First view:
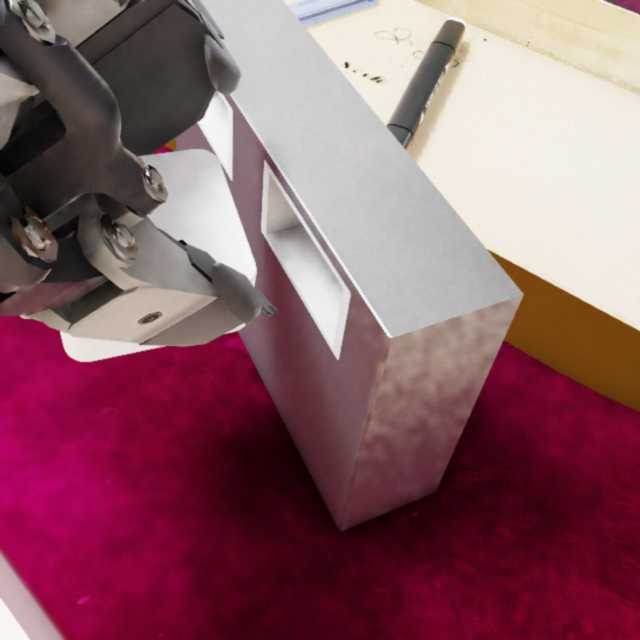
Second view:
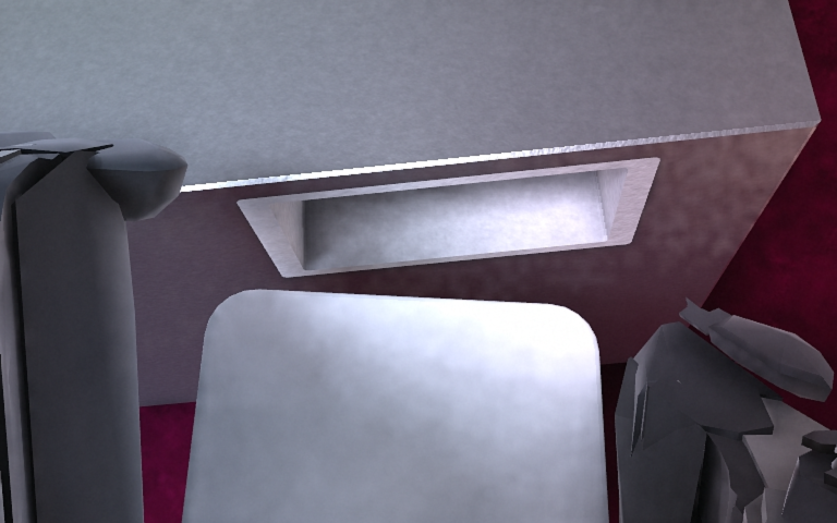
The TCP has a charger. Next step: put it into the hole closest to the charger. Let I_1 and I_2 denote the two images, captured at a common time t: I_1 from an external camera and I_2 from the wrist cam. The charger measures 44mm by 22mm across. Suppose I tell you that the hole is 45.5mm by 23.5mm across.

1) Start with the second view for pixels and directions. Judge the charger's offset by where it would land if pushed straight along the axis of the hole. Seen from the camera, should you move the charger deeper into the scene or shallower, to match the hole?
Deeper
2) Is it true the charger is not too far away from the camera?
Yes
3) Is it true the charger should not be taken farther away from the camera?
No
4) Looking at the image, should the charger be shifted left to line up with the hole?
No
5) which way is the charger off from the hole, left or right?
left
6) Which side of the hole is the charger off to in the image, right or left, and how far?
Left, 7.6 mm
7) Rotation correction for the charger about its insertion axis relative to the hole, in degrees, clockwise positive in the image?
-9
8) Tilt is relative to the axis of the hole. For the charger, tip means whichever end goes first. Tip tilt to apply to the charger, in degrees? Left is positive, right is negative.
+5°
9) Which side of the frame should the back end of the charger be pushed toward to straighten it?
Right
